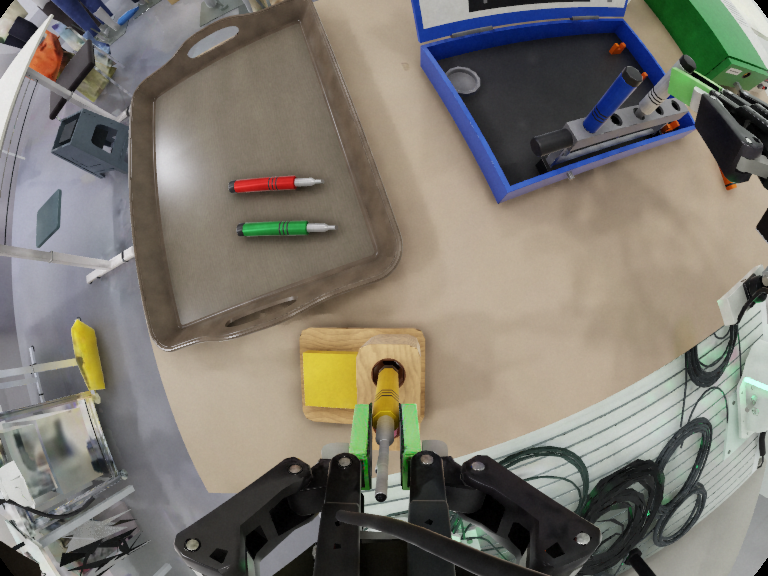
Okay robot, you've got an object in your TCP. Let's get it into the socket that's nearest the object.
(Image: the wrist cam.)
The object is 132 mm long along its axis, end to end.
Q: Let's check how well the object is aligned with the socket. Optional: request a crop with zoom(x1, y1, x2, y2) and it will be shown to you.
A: zoom(330, 330, 430, 430)
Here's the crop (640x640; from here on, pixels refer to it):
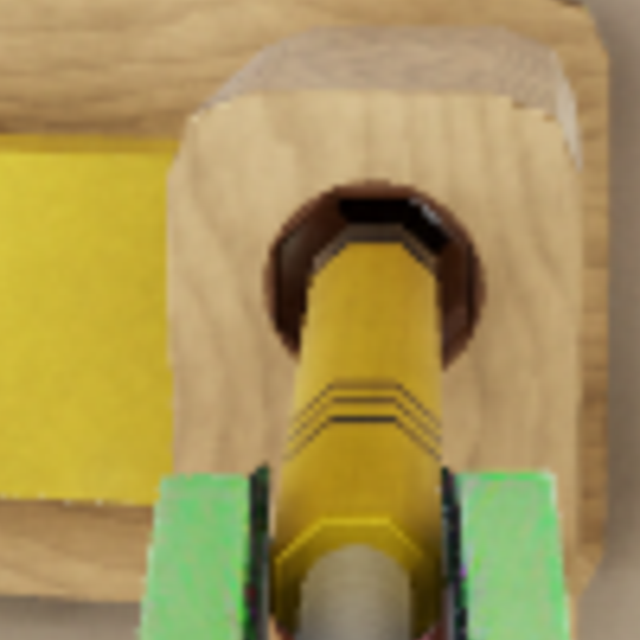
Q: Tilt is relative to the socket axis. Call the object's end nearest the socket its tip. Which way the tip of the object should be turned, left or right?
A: It should be turned to the right.
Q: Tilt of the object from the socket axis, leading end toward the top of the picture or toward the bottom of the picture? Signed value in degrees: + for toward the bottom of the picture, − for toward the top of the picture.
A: -4.9
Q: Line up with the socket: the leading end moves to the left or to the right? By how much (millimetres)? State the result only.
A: Left, 0.5 mm
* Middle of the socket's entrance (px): x=373, y=288
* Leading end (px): x=375, y=279
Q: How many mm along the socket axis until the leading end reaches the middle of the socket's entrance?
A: Unclear when looking along the axis: about 0 to 22 mm. A look from the side would settle it.
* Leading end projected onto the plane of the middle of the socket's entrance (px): x=378, y=271
